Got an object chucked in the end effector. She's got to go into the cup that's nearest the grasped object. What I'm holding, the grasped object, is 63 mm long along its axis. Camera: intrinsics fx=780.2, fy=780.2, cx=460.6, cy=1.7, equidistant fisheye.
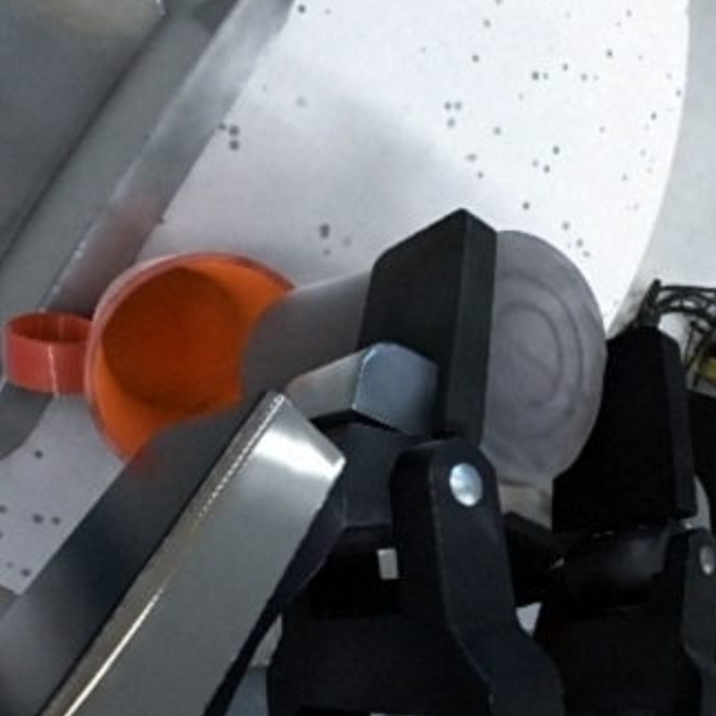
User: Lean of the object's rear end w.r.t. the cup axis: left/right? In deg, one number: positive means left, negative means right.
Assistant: -10
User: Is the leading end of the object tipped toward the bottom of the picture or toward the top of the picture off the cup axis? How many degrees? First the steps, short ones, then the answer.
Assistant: Leading end at (325, 380)
50 mm back along its center line: (484, 365)
If it were straight, that would be at (449, 455)
The difference has a component of 76.3 px toward the top of the picture
At about 5.42 px/mm, that's 76.3 / 5.42 = 14.1 mm
Its rear end leans asin(14.1 / 50) = 16° that way, so its leading end points toward the bottom of the picture
Answer: 16° down
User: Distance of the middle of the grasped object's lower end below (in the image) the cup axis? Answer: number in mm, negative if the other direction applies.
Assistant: -1.4
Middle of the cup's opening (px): (212, 378)
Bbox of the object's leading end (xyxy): [236, 286, 403, 476]
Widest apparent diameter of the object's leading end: 191 px
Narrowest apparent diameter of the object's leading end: 165 px
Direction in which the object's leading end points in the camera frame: [-0.67, 0.41, 0.62]
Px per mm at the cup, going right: 4.3
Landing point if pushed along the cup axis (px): (301, 365)
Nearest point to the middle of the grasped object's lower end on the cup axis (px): (230, 396)
